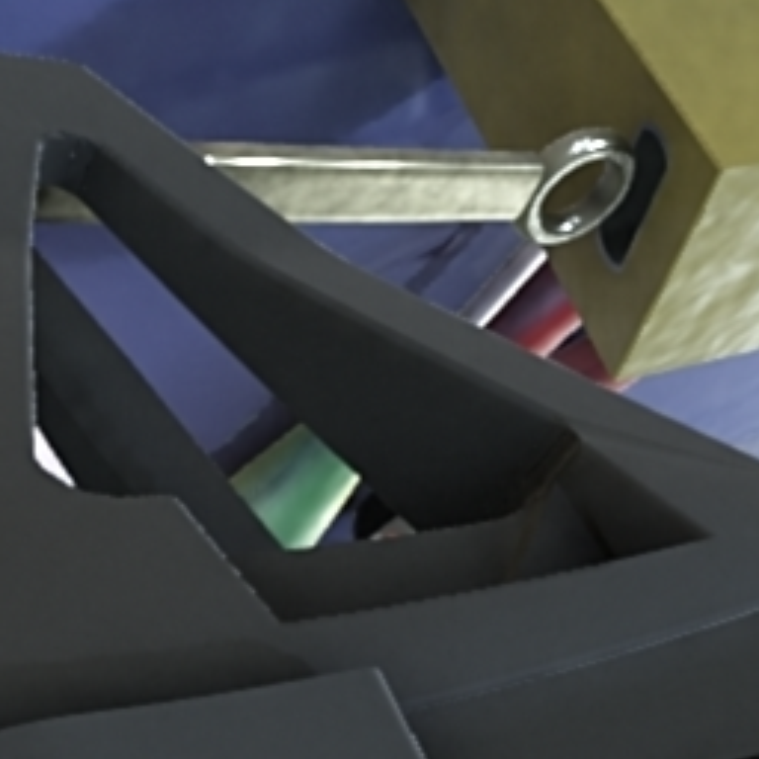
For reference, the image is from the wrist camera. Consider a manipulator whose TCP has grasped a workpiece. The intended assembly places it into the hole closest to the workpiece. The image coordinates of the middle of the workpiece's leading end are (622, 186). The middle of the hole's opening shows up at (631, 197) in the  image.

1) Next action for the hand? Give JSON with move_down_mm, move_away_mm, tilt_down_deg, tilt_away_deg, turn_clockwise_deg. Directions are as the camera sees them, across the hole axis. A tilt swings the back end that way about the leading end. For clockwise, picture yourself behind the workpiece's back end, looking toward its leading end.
{"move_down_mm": 1.6, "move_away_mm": 0.2, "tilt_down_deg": 5, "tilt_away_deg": 15, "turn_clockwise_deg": 0}
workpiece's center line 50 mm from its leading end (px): (297, 186)
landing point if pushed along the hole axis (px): (630, 185)
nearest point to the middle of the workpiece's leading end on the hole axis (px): (624, 198)
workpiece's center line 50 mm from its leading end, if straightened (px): (255, 234)
